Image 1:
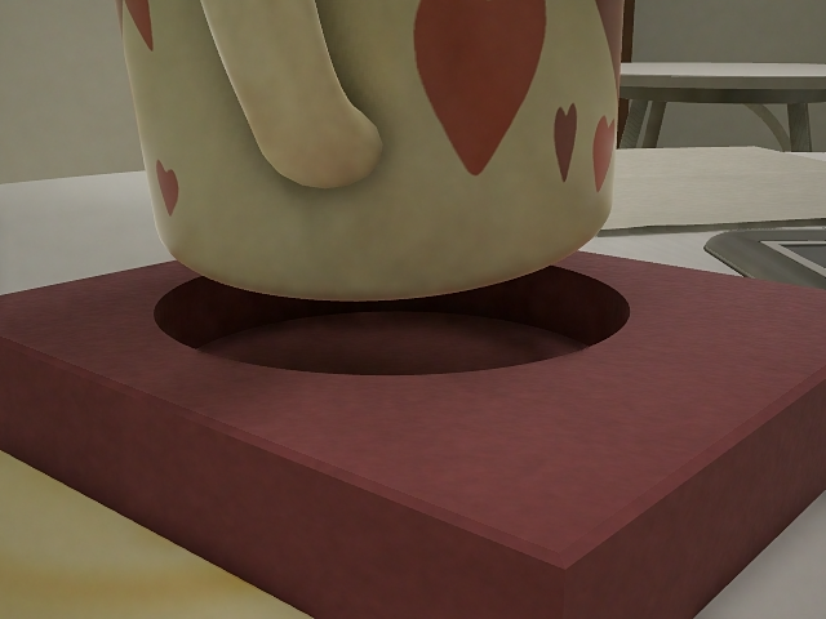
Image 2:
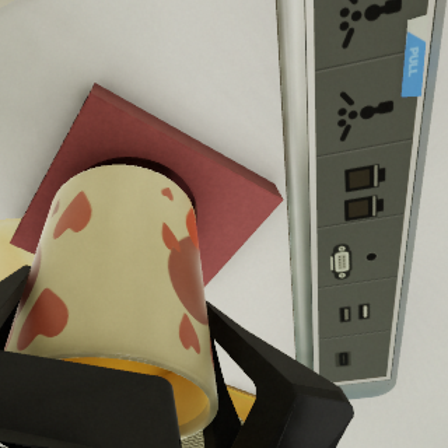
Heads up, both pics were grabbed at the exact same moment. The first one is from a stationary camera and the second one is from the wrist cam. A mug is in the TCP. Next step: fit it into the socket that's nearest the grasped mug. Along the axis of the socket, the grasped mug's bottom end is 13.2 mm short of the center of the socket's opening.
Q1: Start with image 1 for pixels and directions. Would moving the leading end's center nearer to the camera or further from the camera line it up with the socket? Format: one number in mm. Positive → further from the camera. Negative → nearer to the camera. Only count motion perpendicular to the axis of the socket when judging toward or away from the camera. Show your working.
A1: Image 1: leading end at [385, 214], socket at [392, 298]
Image 2: leading end at [123, 218], socket at [129, 217]
Let g be the gap along the axis, d the offset away from image 1's camera, and s the offset to the right in image 1
s ≈ -1.2 mm
In image 1 it looks 15.1 mm out along the axis: 0.97 g + 0.26 d = 15.1
In image 2 it looks 0.9 mm out along the axis: 0.58 g - 0.79 d - 0.23 s = 0.9
Solving: g = 13.2 mm, d = 8.9 mm
Final answer: -8.9
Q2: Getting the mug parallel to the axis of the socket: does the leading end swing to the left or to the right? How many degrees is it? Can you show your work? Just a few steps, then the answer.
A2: Leading end at [385, 214]
30 mm back along its center line: [375, 45]
If it were straight, that would be at [384, 42]
The difference has a component of 9.1 px to the left
At about 5.9 px/mm, that's 9.1 / 5.9 = 1.5 mm
Its back end leans asin(1.5 / 30) = 3° that way, so its leading end points to the right
Final answer: left, 3 degrees
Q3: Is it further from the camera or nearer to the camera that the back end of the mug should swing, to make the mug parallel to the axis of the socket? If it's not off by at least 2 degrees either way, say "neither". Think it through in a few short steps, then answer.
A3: If it were straight, the mug would be seen about 80° from end-on
It's seen about 70° from end-on
Its back end leans 80 - 70 = 10° nearer to the camera, so its leading end points further from the camera
Final answer: further
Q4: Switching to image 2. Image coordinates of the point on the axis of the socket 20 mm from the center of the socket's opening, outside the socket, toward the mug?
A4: [128, 238]
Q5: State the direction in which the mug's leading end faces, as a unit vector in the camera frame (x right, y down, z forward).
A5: [0.03, -0.62, 0.79]
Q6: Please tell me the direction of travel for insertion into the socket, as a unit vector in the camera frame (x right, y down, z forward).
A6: [0.02, -0.47, 0.88]
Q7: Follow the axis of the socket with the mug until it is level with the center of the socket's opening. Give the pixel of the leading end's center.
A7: [124, 205]
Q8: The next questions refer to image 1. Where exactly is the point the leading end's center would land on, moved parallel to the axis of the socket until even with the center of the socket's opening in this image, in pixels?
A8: [386, 285]
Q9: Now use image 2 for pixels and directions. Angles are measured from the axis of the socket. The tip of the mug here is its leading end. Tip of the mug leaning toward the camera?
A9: Yes
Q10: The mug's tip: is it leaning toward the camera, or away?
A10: toward
